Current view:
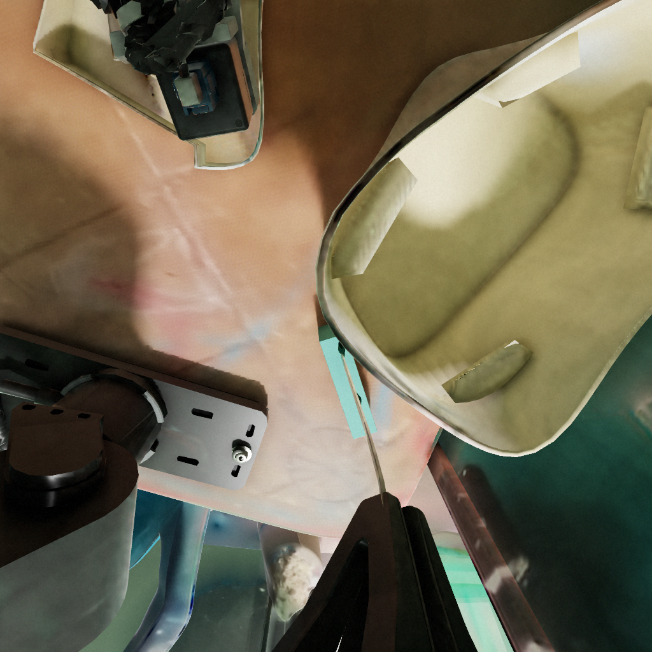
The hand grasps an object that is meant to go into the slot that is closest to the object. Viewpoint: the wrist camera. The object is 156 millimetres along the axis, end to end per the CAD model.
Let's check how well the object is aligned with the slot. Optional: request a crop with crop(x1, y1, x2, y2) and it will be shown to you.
crop(310, 310, 410, 410)
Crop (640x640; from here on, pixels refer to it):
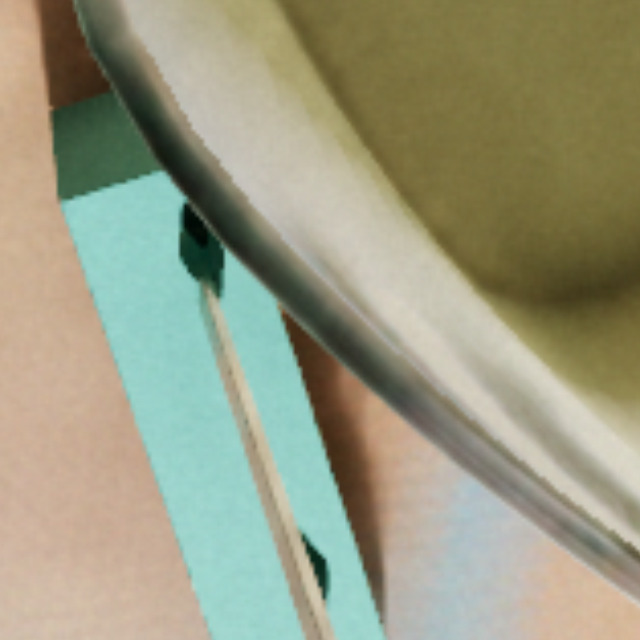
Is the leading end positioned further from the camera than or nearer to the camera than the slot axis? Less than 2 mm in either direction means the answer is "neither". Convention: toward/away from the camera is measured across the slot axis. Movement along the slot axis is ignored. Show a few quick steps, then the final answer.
Leading end at (208, 302), slot at (201, 252)
Gap along the axis ≈ 1.0 mm
Pushed straight in, it lands at (207, 298)
Its miss has a component of 46.0 px further from the camera
Scale that way ≈ 9.32 px/mm
Offset = 46.0 / 9.32 = 4.9 mm
=> further
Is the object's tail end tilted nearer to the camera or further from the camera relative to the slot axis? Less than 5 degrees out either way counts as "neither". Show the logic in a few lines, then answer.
If it were straight, the object would be seen about 22° from end-on
It's seen about 21° from end-on
Its tail end leans 22 - 21 = 1° nearer to the camera, so its leading end points further from the camera
=> neither
